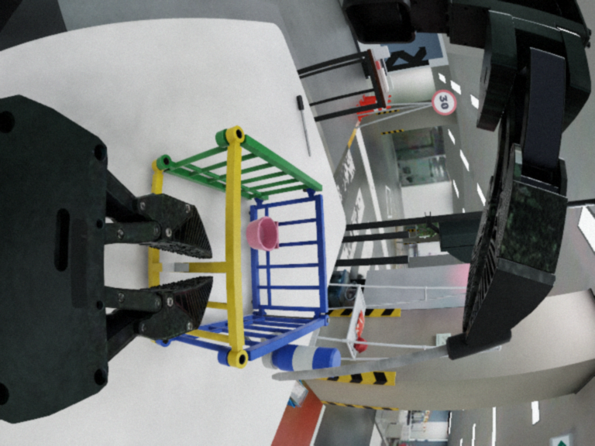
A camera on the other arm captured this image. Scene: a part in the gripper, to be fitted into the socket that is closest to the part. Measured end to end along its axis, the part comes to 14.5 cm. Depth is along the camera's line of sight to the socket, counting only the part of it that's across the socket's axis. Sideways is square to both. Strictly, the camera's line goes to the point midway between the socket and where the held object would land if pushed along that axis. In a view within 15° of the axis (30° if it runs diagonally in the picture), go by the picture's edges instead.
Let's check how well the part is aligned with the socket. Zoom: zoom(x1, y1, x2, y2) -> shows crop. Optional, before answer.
zoom(210, 310, 330, 430)
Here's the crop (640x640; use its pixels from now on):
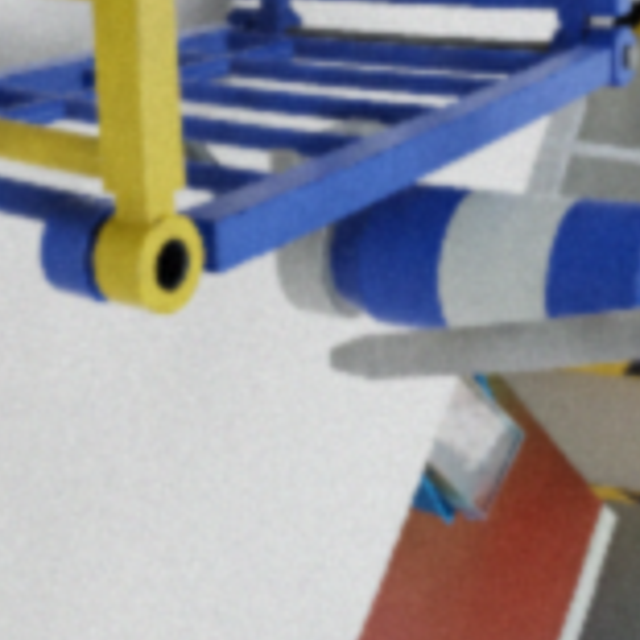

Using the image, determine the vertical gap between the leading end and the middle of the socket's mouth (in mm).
25 mm

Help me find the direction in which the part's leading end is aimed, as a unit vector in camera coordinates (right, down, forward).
[-0.85, 0.33, 0.40]

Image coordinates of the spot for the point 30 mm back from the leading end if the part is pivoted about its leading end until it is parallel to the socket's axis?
(559, 395)

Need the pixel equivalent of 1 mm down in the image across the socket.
7.3

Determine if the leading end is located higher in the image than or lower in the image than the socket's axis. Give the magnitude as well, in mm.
lower, 8 mm

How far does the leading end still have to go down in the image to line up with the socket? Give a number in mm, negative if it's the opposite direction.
-8

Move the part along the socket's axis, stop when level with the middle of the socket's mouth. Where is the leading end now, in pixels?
(179, 324)

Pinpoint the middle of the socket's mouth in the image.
(172, 265)

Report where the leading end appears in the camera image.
(337, 358)

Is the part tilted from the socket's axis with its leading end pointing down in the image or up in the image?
down

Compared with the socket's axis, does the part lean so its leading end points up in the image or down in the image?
down

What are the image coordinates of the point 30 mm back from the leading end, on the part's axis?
(550, 343)

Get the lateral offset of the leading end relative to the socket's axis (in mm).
9 mm

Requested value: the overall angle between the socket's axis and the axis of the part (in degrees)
13.2°
